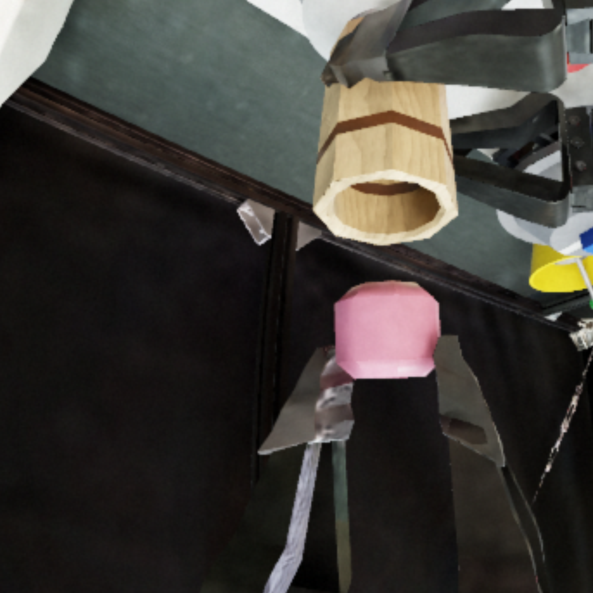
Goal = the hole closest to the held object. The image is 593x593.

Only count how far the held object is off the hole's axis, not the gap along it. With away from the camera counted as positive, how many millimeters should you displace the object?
2.9 mm
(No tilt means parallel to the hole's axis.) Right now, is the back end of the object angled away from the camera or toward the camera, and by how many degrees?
Away from the camera, 11.5 degrees
